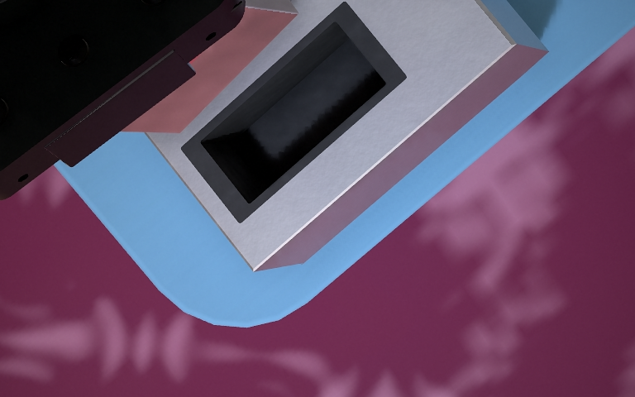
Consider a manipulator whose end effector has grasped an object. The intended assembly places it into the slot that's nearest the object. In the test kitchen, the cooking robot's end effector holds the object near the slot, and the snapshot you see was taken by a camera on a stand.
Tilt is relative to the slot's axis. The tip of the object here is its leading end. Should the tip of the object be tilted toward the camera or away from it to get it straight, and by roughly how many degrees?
Away from the camera, 12°

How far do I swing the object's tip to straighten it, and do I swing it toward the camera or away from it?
12°, away from the camera

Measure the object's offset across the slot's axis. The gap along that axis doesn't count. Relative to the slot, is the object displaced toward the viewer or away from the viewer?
Away from the viewer

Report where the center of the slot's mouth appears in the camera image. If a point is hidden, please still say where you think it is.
x=291, y=113

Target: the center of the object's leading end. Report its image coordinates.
x=218, y=46

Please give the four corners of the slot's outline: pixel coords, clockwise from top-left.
x=199, y=142, x=335, y=20, x=386, y=83, x=249, y=204

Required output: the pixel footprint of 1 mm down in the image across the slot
3.8

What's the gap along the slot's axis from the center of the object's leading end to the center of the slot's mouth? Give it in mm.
20.1 mm

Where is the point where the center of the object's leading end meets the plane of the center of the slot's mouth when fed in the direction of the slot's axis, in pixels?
x=243, y=50

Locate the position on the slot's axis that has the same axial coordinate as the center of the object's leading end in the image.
x=268, y=112

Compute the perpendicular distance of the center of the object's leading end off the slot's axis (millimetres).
21.5 mm
